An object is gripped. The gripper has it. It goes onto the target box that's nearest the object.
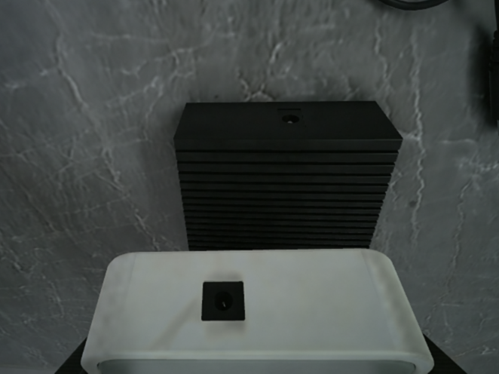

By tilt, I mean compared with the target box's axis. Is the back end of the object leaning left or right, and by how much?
Right, 3°
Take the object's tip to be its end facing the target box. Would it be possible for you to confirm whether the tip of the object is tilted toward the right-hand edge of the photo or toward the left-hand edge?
It is tilted toward the left-hand edge.
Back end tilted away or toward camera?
away
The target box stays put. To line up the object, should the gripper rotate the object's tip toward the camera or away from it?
Rotate the tip 8° away from the camera.
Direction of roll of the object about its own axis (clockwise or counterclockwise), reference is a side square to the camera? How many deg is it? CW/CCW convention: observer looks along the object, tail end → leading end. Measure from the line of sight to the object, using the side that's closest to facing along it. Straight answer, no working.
Clockwise, 1°
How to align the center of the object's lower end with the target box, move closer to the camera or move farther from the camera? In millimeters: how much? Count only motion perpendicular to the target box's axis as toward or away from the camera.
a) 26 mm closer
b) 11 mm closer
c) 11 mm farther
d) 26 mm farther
c
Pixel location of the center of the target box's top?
(273, 285)
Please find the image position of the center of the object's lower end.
(245, 332)
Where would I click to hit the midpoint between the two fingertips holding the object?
(246, 328)
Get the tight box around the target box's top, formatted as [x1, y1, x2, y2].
[171, 138, 405, 372]
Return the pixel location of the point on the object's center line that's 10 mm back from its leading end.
(247, 366)
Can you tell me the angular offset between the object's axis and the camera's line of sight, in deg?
70°
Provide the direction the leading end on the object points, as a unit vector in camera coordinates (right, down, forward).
[0.02, -0.67, 0.74]
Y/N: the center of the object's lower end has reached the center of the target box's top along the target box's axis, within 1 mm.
No
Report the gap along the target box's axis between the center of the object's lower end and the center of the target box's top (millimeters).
26 mm
